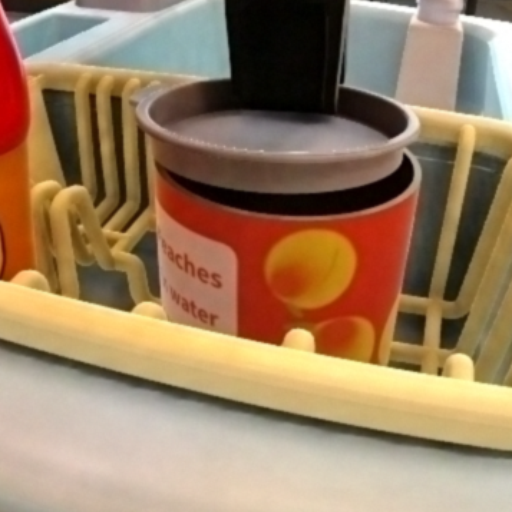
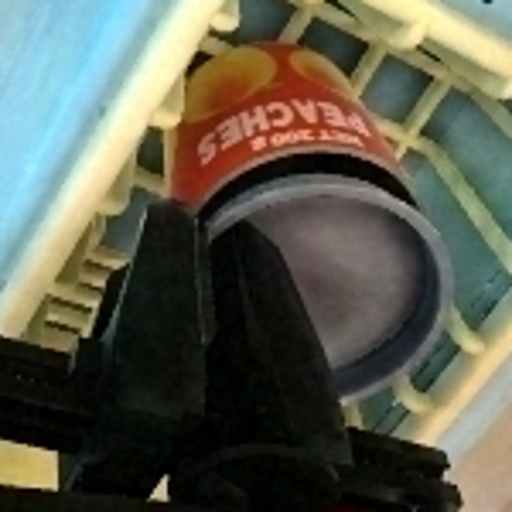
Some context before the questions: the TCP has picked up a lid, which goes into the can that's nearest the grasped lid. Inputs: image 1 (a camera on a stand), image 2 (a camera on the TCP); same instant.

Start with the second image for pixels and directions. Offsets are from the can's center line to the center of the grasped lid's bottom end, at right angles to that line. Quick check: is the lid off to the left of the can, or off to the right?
It's off to the left.
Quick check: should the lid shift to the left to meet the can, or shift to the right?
It should shift to the right.
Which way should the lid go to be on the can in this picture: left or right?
right
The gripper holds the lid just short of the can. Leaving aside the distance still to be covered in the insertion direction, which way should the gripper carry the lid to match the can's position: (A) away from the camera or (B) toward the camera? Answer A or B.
B
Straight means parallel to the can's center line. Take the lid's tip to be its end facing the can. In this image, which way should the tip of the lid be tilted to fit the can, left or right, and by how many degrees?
Left, 4 degrees
